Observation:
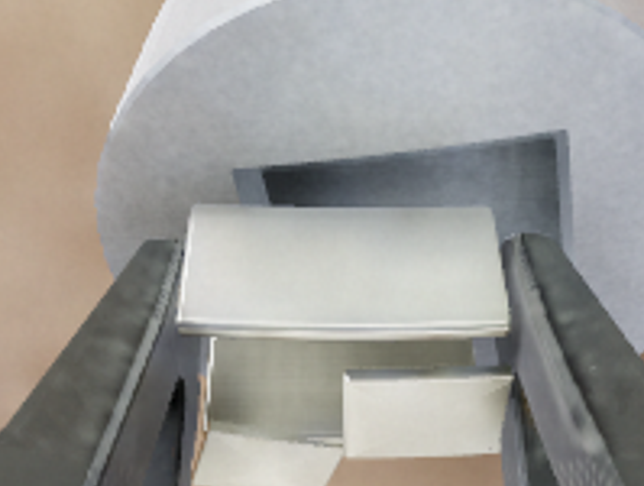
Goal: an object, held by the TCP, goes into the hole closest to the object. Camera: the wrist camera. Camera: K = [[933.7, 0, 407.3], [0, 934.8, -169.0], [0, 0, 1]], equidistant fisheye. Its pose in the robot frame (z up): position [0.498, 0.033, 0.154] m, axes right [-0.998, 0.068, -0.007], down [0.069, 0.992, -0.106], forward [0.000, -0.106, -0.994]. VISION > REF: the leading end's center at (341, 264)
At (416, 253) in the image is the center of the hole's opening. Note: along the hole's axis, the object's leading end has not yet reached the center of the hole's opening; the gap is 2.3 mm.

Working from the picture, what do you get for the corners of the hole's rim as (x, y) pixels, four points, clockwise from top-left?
(230, 169), (568, 128), (577, 317), (288, 350)
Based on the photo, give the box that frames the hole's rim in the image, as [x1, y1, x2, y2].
[230, 128, 577, 350]
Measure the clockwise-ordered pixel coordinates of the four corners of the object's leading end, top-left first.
(193, 193), (489, 196), (468, 317), (213, 316)
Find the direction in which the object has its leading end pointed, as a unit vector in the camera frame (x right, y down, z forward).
[-0.06, -0.45, 0.89]
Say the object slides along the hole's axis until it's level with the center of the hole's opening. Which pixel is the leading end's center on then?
(341, 251)
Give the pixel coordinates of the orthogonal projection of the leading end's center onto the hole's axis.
(416, 267)
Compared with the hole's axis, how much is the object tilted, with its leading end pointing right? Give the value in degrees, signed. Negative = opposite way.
-2
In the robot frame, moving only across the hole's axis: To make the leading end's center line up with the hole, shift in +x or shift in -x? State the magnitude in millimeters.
-x, 9 mm
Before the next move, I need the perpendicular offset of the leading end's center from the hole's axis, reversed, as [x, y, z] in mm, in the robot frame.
[-8.7, 1.0, -0.5]
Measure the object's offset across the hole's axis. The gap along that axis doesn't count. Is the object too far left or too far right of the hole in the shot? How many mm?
Left, 9 mm
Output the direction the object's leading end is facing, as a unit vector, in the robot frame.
[0.03, -0.54, -0.84]
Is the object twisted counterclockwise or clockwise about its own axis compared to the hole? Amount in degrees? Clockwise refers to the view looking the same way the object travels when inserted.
clockwise, 10°
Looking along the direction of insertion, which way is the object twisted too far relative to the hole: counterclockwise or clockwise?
clockwise
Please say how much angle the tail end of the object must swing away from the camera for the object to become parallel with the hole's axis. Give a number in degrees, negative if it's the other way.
-8
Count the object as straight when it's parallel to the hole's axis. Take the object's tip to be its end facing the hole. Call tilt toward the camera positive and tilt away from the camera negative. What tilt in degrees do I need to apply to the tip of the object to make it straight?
-8°
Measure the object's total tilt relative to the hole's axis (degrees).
9°
